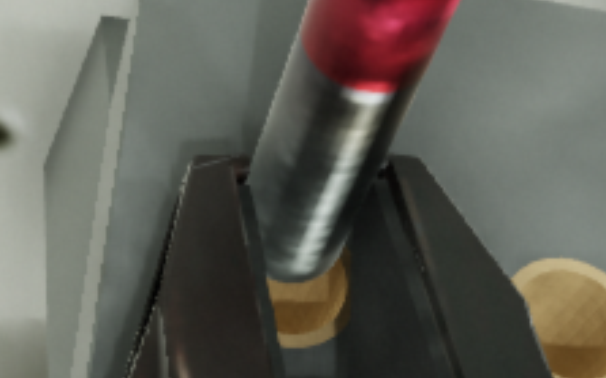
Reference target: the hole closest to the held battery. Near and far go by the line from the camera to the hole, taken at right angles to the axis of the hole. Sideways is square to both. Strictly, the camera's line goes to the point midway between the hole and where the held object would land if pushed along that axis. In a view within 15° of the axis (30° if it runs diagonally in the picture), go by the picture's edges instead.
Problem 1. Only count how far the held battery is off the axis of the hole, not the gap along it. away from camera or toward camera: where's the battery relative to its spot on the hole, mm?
away from camera, 1.6 mm

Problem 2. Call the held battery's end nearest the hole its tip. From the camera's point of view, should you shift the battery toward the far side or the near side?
The near side

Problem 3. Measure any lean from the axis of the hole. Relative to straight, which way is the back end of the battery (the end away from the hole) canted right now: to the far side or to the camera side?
Far side

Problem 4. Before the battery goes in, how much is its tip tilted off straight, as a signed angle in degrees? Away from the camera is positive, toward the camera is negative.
-4.4°

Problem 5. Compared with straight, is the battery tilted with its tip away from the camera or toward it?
It's tilted with its tip toward the camera.

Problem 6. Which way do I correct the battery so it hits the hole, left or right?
right

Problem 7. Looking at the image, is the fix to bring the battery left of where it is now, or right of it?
The fix is to bring it right.
